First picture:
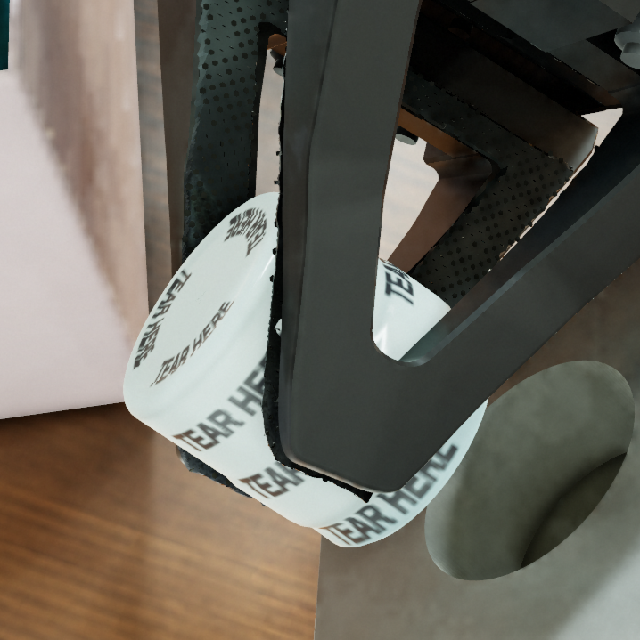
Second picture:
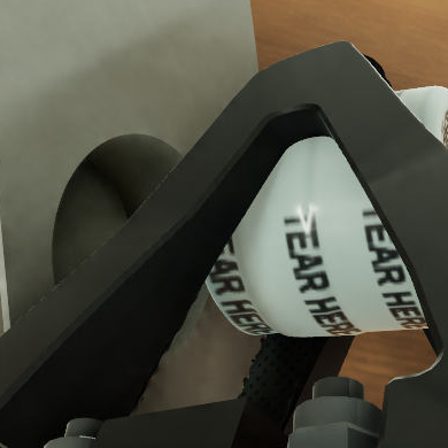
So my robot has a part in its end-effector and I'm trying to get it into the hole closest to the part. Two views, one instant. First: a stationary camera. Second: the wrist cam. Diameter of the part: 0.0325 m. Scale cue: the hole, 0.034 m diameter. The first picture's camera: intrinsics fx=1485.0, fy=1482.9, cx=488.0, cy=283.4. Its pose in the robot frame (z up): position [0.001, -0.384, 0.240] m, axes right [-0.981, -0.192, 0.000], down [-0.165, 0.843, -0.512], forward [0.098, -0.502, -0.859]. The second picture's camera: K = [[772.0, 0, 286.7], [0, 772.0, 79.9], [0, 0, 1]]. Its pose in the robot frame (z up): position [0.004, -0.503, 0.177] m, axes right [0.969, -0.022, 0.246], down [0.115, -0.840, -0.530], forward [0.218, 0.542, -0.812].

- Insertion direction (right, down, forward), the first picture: [0.62, 0.63, 0.47]
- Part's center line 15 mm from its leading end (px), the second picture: (341, 213)
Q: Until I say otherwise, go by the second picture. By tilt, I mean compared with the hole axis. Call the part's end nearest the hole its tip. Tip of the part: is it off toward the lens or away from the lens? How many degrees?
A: Toward the lens, 8°
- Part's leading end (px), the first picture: (409, 437)
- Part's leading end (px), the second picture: (247, 222)
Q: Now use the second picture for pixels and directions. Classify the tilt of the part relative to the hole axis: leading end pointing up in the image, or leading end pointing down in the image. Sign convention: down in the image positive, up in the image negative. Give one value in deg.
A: +1
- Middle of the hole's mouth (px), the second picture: (143, 246)
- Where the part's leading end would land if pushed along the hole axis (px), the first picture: (482, 502)
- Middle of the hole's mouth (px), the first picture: (525, 465)
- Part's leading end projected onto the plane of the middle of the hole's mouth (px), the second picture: (174, 227)
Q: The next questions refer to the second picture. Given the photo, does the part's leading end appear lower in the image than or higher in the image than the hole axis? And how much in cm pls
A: Higher, 0.25 cm
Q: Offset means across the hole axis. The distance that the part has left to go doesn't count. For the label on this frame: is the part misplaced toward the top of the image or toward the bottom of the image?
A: Top
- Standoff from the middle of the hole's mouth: 1.44 cm
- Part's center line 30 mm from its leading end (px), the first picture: (216, 308)
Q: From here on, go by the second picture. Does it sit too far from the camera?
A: Yes.
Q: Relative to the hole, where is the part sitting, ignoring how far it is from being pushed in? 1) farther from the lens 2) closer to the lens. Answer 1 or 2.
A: 1
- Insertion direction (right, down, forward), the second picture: [-0.83, 0.16, 0.53]
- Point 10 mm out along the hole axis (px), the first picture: (477, 420)
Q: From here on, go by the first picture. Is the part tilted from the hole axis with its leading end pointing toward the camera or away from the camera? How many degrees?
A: Toward, 3°
